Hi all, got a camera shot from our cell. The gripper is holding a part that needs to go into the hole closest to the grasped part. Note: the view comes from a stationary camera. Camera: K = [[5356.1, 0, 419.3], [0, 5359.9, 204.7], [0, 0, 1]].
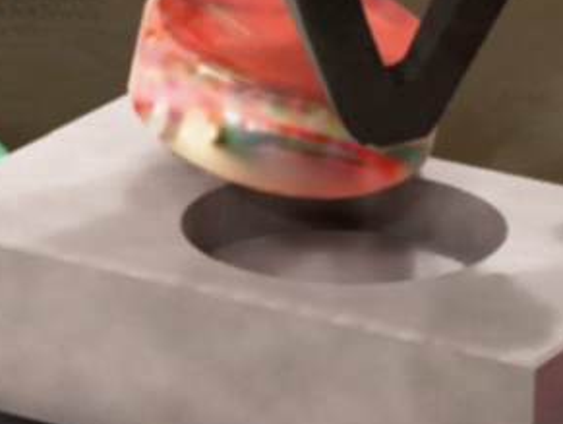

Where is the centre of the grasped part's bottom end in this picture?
(278, 123)
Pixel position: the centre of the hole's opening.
(344, 225)
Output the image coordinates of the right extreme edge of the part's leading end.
(426, 150)
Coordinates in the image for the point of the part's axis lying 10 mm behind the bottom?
(290, 72)
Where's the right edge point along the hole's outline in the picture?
(508, 228)
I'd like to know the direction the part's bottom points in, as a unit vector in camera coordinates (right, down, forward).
[-0.21, 0.85, 0.48]
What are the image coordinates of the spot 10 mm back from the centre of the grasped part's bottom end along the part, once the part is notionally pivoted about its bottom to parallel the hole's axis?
(279, 67)
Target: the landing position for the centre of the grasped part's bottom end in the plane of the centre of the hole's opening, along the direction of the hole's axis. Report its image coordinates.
(277, 175)
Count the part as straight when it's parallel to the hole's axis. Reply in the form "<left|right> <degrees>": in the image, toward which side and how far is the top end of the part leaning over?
right 10
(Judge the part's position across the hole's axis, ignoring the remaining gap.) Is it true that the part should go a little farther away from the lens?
No
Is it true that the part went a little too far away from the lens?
Yes
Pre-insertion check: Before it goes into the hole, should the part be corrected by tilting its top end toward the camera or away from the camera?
Its top end should be tilted 10° away from the camera.
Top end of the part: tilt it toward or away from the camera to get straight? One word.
away
